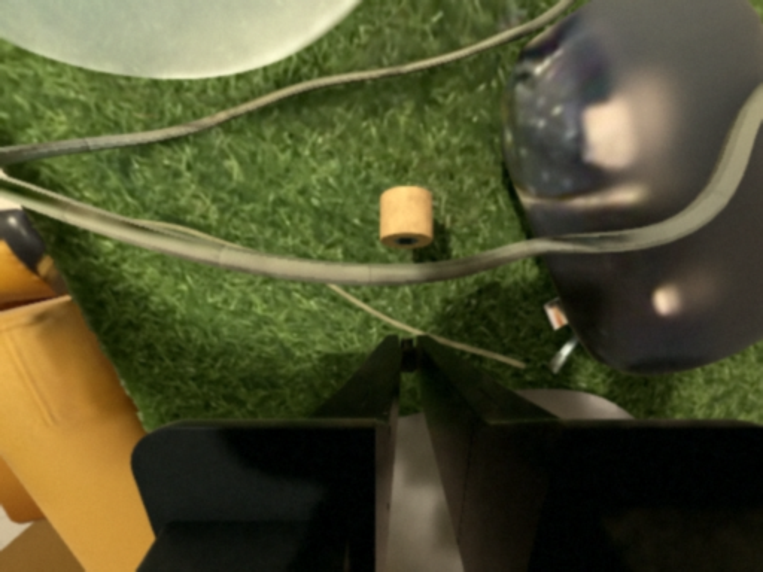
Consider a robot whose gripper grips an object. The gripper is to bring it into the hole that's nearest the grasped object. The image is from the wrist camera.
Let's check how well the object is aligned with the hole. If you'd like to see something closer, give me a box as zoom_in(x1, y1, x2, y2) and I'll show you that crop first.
zoom_in(320, 210, 510, 400)
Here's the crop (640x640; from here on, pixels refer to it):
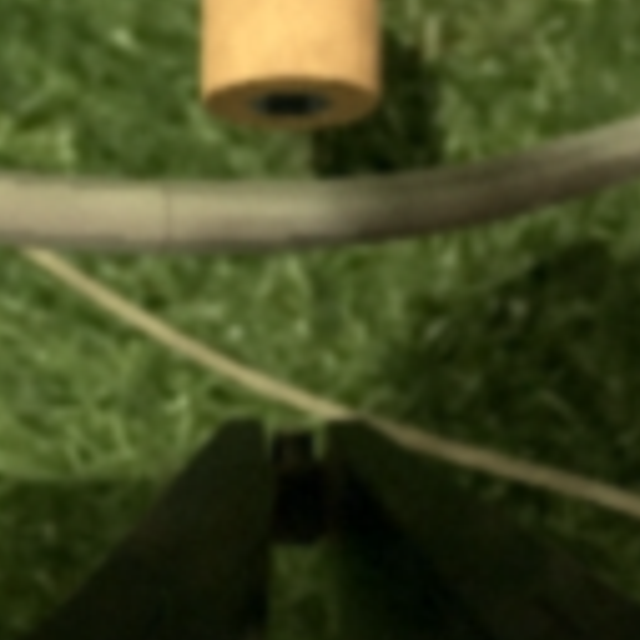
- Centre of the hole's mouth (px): [290, 104]
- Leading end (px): [293, 429]
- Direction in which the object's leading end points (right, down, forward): [0.01, -0.99, -0.12]
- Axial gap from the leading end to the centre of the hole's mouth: 35 mm
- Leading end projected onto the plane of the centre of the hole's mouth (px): [293, 115]

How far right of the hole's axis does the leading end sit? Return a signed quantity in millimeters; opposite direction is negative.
0

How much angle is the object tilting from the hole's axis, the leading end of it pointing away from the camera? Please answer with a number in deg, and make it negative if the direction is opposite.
-15

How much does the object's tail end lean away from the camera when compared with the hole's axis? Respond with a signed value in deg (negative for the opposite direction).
15

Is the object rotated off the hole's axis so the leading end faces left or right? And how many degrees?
Right, 1°

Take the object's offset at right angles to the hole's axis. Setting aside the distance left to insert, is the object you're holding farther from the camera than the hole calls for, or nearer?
Farther

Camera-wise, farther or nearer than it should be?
Farther

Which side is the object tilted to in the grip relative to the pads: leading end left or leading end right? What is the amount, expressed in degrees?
0°
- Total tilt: 15°
